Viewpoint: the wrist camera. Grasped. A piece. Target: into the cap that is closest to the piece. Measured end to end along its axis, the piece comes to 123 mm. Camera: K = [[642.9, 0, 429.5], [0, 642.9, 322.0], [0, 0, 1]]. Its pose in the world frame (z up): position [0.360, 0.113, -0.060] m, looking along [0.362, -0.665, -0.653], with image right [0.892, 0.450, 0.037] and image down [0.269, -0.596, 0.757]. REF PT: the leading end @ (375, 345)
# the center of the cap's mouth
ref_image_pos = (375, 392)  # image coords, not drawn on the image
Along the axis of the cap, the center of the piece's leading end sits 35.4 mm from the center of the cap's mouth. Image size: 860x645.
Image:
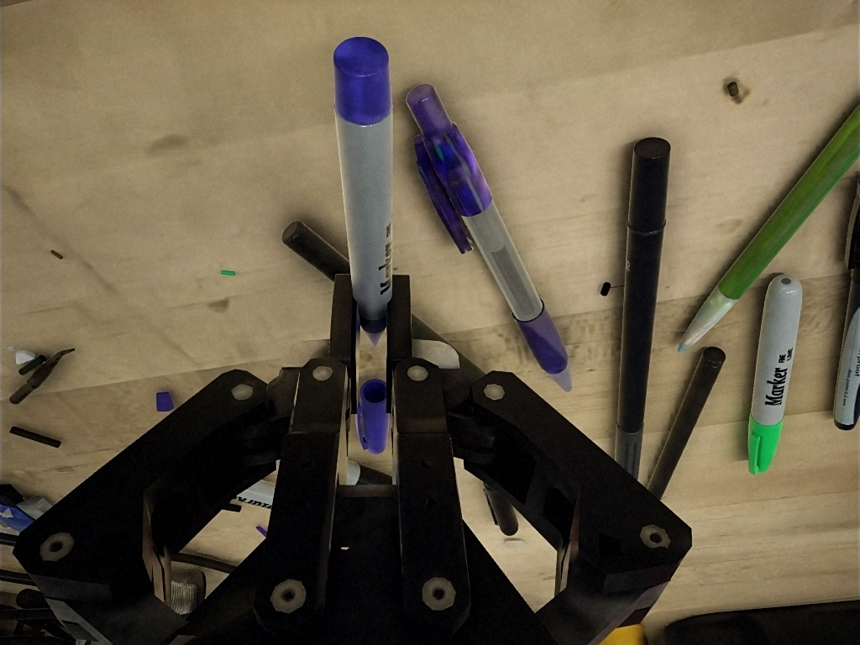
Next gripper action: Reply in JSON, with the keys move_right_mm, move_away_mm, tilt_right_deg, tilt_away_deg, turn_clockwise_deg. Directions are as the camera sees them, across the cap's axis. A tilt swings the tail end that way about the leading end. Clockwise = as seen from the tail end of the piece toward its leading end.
{"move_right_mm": -0.3, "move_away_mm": 1.8, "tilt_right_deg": 1, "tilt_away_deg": 10, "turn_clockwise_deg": 0}
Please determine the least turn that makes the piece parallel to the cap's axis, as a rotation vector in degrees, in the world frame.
[-9, -4, 0]
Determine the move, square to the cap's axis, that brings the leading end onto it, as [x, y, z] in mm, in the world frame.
[-0.4, 0.0, -1.8]
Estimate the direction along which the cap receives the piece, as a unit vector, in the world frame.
[0.40, -0.91, -0.10]
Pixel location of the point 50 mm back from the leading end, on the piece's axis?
(371, 273)
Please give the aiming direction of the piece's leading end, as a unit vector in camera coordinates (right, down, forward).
[-0.06, 0.42, 0.90]
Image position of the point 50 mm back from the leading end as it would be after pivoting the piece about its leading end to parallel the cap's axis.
(373, 246)
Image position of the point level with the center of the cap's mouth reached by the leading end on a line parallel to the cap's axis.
(376, 396)
